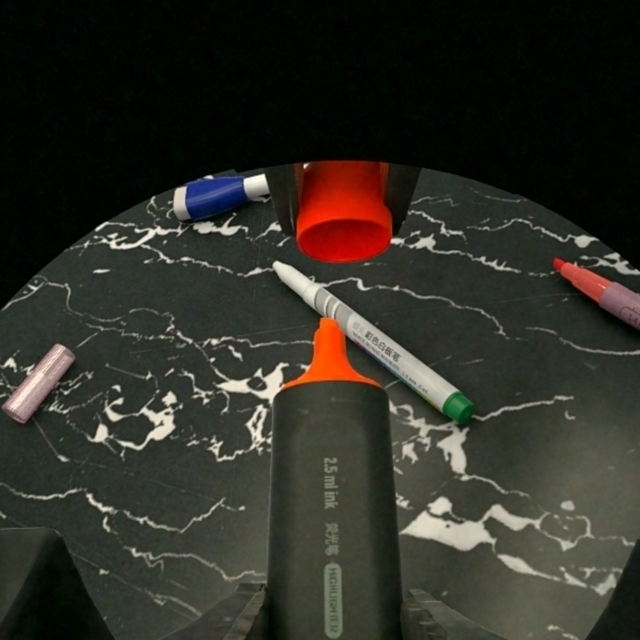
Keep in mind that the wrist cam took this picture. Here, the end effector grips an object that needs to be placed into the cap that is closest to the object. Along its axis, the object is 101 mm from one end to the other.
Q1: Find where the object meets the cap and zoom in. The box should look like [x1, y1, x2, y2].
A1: [160, 130, 430, 400]
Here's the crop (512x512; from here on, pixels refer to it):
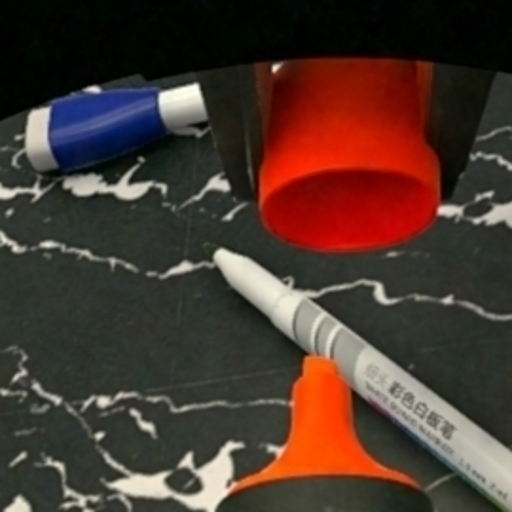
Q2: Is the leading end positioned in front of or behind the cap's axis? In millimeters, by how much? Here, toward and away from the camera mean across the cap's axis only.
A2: Behind, 2.2 mm
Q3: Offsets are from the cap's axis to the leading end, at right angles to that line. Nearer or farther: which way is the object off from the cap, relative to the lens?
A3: Farther
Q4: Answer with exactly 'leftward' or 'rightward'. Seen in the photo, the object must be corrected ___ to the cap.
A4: rightward
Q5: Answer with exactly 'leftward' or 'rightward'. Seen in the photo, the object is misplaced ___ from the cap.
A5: leftward
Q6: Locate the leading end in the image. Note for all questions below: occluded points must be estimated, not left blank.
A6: (320, 356)
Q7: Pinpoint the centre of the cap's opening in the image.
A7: (350, 210)
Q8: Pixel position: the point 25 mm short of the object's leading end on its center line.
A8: (323, 501)
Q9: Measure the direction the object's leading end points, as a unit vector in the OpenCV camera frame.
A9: [0.00, -0.73, 0.68]
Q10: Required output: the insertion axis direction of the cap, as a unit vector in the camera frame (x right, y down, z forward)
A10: [0.01, -0.74, 0.67]
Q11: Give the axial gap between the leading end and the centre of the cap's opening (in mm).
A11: 27.4 mm
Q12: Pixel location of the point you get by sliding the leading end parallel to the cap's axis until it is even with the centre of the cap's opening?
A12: (321, 221)
